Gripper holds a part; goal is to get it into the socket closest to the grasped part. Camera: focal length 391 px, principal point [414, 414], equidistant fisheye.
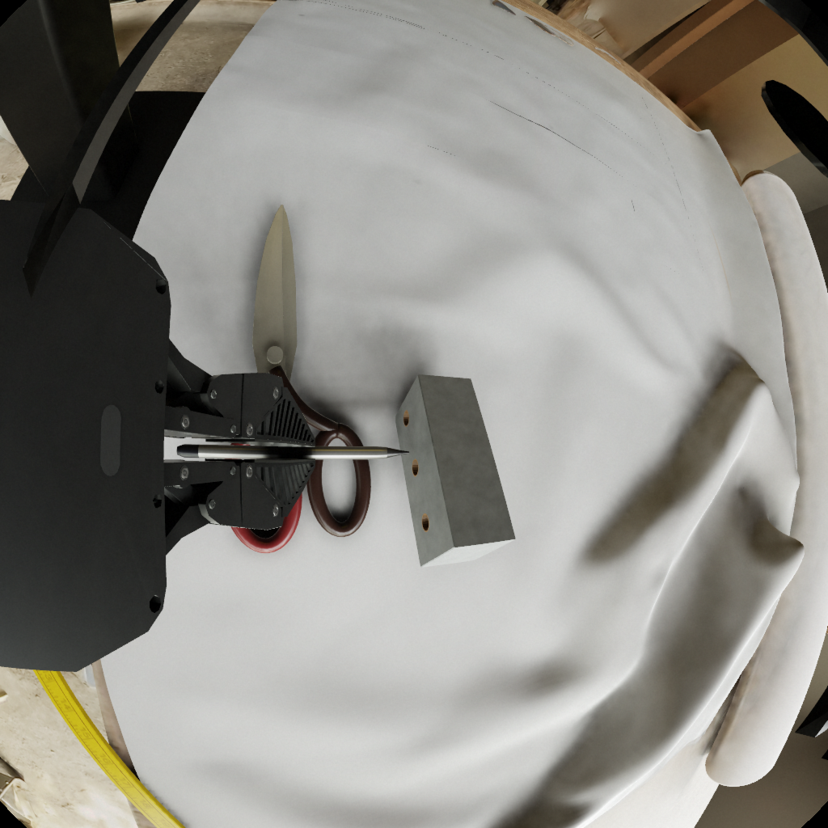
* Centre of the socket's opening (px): [415, 467]
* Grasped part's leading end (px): [409, 452]
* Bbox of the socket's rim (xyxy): [412, 459, 418, 475]
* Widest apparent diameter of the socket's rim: 16 px
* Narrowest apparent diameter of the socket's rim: 6 px
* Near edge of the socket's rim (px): [418, 467]
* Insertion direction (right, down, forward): [0.93, 0.03, 0.36]
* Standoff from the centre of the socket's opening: 1.8 mm
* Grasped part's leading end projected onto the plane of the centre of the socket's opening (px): [412, 452]
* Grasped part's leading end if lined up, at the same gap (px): [412, 467]
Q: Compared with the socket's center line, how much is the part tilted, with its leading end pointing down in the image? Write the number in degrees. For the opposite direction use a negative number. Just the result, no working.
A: -1
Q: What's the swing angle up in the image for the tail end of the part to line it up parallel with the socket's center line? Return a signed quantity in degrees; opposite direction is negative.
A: +1
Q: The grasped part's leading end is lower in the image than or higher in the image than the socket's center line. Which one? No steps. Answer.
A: Higher
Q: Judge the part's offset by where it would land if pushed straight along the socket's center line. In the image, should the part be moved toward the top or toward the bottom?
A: Bottom
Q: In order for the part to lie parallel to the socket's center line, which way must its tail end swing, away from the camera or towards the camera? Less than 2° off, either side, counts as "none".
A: Towards
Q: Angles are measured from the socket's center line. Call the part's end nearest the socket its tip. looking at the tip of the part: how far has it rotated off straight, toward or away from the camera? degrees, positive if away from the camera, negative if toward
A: -3°
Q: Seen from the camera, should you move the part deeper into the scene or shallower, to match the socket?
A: Shallower
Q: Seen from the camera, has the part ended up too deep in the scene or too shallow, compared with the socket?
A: Too deep
